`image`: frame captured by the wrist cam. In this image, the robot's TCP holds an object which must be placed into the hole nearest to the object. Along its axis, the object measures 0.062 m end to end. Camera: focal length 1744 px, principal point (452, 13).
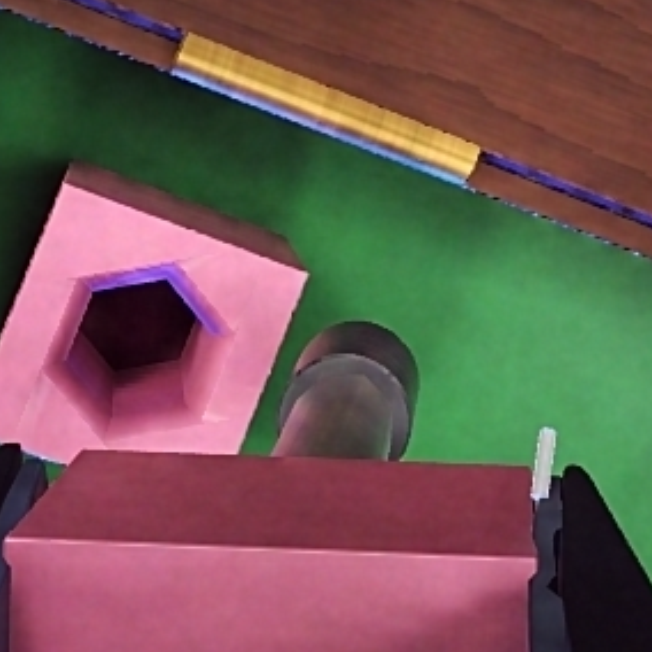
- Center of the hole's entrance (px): (139, 351)
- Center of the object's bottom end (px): (357, 382)
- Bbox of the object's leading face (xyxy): [295, 319, 419, 444]
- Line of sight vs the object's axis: 14.3°
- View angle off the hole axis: 11.6°
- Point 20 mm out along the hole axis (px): (140, 398)
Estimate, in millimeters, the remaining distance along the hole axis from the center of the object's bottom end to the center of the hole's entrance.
Unclear from nearly end-on: roughly 10 to 29 mm. A look from the side would help.
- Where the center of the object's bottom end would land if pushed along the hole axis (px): (336, 344)
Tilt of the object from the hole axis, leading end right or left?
Right
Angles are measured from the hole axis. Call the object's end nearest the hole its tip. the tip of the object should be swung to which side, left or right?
left
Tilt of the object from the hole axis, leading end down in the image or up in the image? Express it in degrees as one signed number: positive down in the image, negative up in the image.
-0.8
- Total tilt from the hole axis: 12.0°
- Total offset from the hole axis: 19.5 mm
